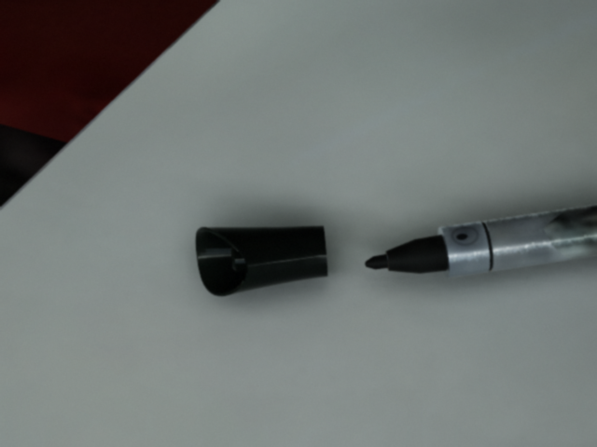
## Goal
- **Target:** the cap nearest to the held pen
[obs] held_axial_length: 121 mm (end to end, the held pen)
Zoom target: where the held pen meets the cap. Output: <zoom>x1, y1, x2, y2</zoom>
<zoom>270, 160, 450, 340</zoom>
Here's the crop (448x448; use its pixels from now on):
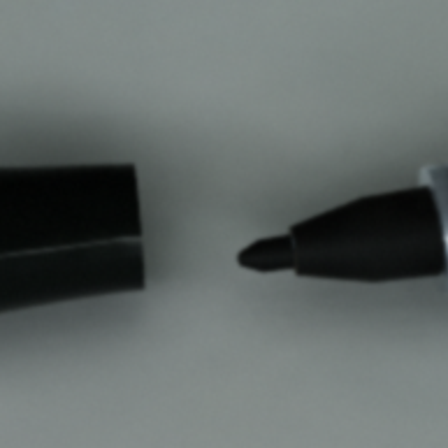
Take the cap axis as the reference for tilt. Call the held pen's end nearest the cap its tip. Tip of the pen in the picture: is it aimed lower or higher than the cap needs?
lower
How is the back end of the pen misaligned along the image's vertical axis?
Tilted up
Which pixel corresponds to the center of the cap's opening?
(139,226)
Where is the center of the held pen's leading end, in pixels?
(236,259)
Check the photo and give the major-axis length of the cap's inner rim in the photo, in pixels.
112 px
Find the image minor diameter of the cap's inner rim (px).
3 px
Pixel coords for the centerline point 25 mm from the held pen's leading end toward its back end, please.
(442,229)
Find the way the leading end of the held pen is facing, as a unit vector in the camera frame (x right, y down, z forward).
[-0.99, 0.14, -0.06]
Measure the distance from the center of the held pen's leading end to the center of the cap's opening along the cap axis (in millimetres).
11.2 mm
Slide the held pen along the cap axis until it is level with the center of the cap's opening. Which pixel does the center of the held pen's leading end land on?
(143,266)
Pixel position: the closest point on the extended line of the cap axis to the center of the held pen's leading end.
(231,219)
